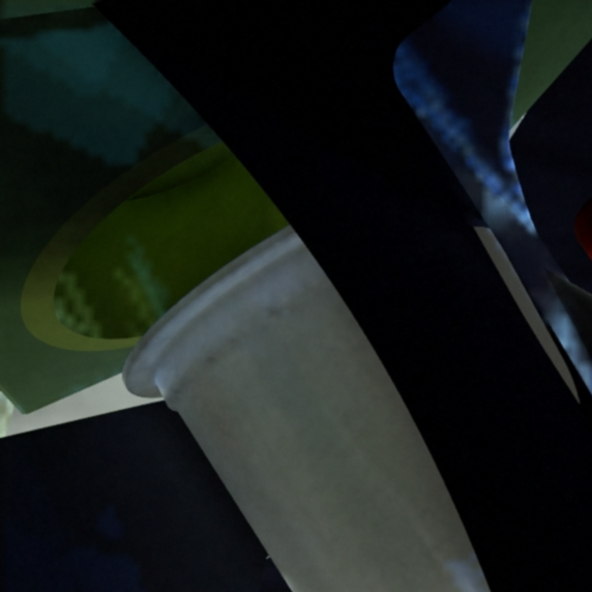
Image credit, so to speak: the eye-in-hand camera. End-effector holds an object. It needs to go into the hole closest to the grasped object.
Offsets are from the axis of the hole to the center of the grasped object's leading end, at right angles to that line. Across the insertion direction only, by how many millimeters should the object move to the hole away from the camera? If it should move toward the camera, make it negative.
+6 mm
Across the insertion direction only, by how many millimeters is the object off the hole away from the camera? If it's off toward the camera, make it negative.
-6 mm
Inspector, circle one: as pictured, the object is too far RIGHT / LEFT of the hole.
Right
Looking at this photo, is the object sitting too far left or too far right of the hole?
It's sitting too far right.
